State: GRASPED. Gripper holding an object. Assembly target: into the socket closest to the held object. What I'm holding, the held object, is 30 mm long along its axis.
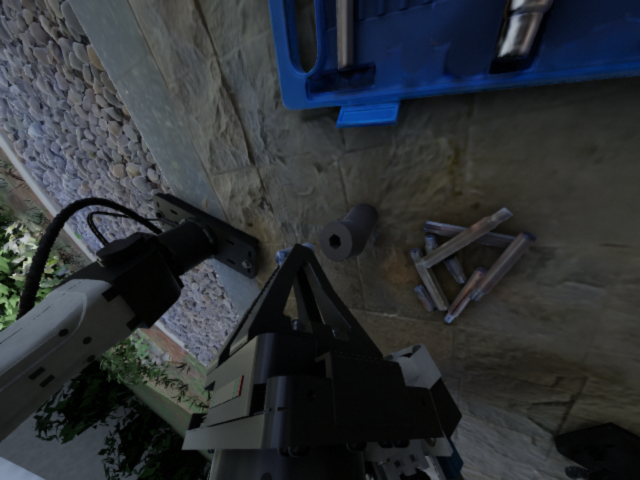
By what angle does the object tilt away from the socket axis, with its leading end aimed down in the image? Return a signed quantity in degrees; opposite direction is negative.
-4.2
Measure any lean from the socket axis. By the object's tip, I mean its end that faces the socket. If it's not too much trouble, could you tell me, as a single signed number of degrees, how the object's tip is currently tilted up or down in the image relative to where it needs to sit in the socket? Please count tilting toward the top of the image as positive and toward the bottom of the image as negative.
+4.2°
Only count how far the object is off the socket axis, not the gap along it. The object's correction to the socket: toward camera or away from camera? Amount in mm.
Toward camera, 10.3 mm.
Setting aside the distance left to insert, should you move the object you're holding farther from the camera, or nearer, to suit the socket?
Nearer
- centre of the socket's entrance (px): [334, 241]
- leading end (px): [309, 249]
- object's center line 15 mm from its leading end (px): [295, 253]
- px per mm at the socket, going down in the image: 1.2
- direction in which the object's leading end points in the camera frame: [0.63, -0.18, 0.76]
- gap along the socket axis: 19.4 mm
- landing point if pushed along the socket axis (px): [325, 245]
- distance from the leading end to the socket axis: 10.4 mm
